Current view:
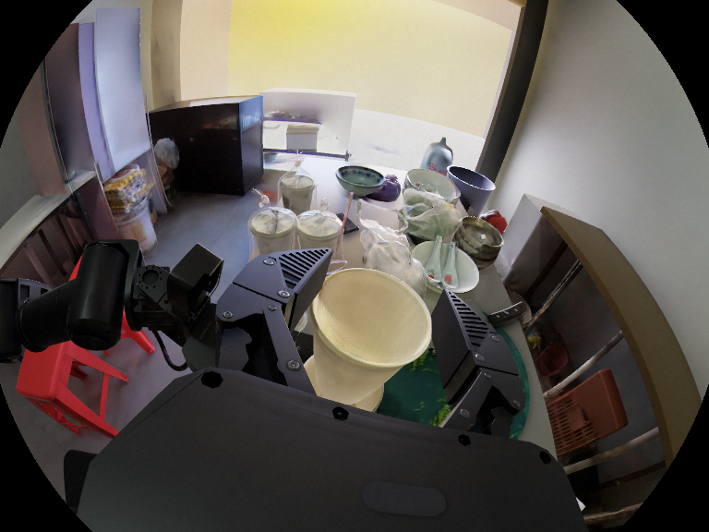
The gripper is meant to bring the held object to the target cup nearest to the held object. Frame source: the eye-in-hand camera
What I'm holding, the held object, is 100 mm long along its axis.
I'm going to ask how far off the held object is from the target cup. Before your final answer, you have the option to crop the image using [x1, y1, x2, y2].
[260, 280, 450, 470]
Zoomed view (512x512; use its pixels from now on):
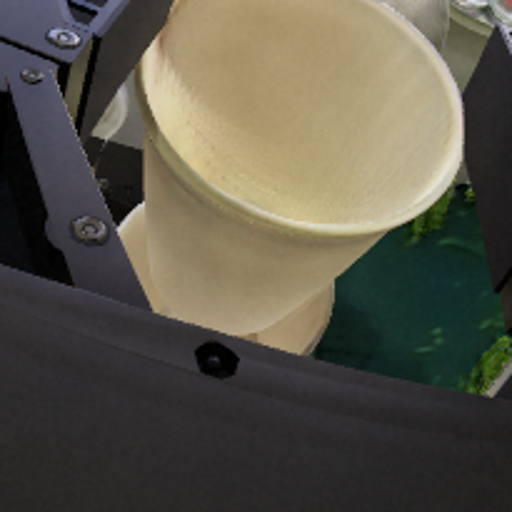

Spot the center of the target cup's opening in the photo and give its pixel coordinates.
(219, 279)

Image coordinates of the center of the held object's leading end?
(226, 265)

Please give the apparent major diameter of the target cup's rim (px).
221 px

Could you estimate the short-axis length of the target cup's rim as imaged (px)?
198 px

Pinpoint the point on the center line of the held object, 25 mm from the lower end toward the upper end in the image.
(241, 232)

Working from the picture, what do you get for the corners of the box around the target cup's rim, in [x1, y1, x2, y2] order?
[107, 184, 328, 384]

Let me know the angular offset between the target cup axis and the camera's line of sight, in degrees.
21°

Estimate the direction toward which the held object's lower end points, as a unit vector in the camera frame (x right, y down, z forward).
[-0.22, 0.76, 0.62]

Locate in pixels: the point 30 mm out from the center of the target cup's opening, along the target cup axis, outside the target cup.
(228, 245)

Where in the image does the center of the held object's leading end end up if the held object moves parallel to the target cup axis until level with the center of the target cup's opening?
(225, 269)

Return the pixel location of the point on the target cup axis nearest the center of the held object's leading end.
(220, 275)

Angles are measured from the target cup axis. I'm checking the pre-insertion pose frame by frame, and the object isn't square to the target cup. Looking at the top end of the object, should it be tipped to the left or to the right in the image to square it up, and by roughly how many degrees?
To the left, about 4°

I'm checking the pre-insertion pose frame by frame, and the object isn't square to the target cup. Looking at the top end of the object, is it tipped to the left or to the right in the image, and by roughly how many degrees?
To the right, about 4°

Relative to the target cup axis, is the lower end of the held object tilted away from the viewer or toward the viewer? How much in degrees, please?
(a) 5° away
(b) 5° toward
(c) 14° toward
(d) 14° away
b

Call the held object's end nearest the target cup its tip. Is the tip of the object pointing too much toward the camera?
Yes

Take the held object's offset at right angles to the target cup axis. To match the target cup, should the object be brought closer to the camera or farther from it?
Closer

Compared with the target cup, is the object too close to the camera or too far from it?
Too far
